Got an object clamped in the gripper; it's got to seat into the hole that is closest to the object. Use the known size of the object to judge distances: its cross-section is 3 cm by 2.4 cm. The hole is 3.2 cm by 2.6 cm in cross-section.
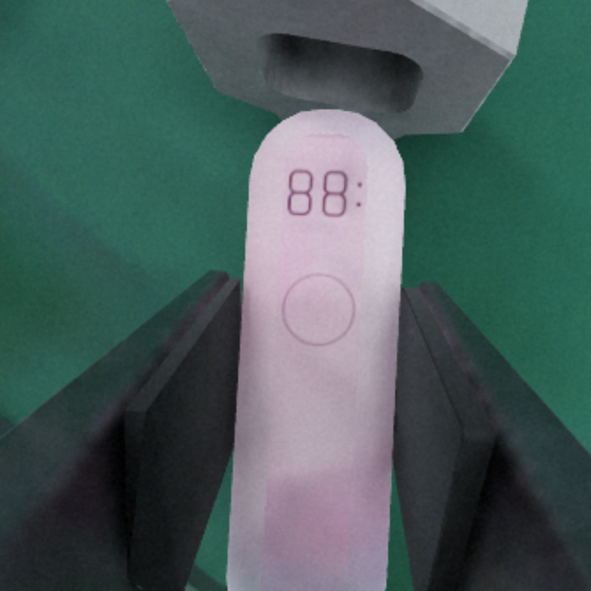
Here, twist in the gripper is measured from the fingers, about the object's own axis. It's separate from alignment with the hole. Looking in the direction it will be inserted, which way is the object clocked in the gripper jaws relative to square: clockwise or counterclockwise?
Counterclockwise
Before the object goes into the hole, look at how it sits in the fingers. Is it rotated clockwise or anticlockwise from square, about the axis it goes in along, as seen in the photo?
It's rotated anticlockwise from square.
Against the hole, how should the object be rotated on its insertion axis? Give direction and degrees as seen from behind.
Clockwise 2.1°
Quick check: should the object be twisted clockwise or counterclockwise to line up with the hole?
clockwise
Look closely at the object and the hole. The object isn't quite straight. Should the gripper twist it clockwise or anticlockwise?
clockwise
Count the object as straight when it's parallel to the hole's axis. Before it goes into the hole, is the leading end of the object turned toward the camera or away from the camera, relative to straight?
away
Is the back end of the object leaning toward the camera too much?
Yes
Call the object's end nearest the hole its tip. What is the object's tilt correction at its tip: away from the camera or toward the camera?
The tip needs 15.2° toward the camera.
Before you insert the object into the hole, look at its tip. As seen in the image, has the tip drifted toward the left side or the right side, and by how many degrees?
The left side, 5.3 degrees
